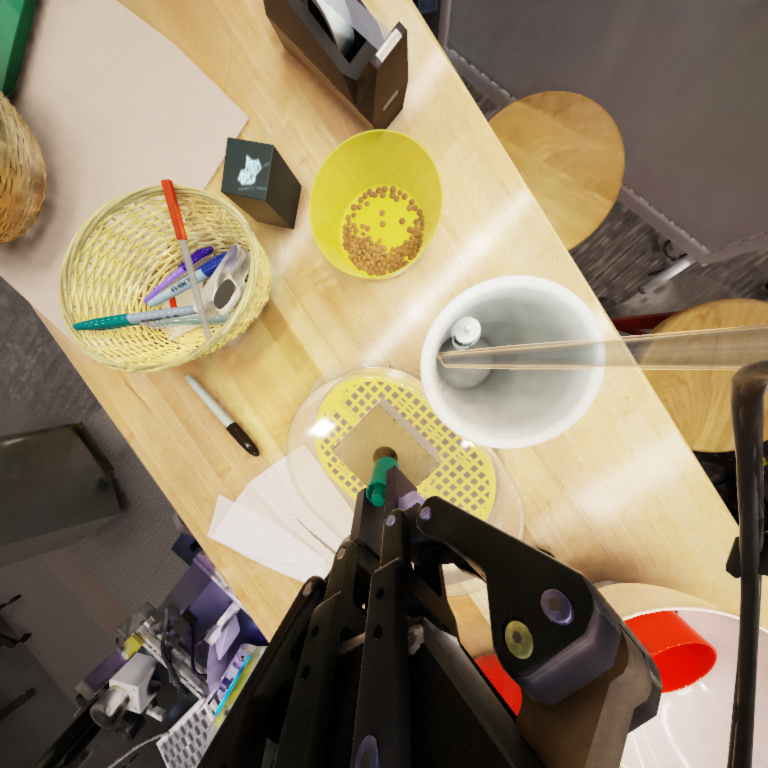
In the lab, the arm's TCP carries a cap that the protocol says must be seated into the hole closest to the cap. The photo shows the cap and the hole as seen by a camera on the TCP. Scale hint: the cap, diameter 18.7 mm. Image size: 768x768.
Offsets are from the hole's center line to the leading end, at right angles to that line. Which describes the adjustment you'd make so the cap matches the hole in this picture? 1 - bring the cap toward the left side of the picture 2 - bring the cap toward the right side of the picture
1
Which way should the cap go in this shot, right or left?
It should go left.
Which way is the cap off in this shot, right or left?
It's off to the right.
